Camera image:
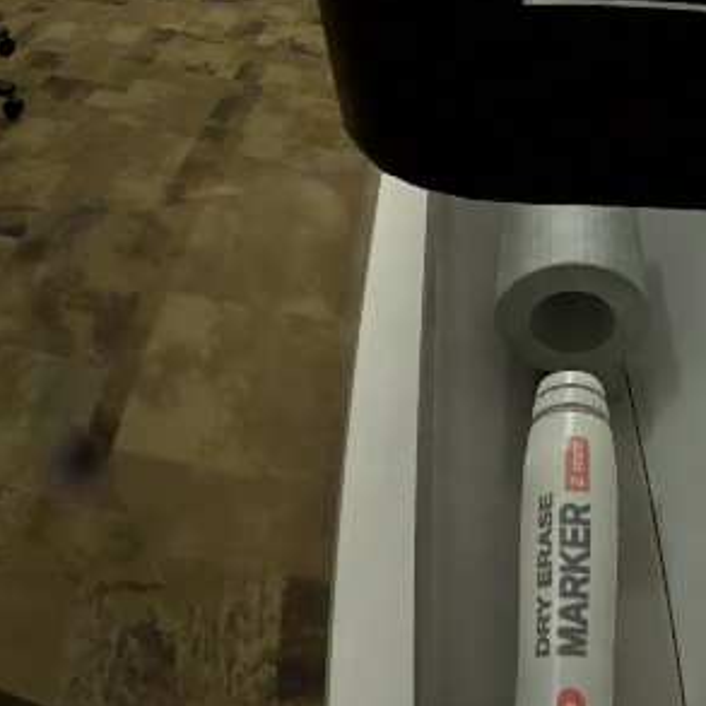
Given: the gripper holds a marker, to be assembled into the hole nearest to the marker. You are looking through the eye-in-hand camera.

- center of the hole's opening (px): (572, 323)
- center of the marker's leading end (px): (570, 390)
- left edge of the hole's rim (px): (529, 323)
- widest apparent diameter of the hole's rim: 86 px
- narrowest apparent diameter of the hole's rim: 61 px
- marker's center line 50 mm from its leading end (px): (566, 643)
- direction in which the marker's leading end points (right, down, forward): [0.07, -0.77, 0.63]
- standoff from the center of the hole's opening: 19.5 mm
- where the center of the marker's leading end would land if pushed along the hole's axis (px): (570, 321)
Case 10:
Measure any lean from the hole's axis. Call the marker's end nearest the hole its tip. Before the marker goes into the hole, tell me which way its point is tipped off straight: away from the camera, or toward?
Toward
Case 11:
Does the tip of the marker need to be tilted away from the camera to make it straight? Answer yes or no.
yes
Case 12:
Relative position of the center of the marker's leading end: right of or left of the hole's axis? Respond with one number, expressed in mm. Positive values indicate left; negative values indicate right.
+0.5
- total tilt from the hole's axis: 2°
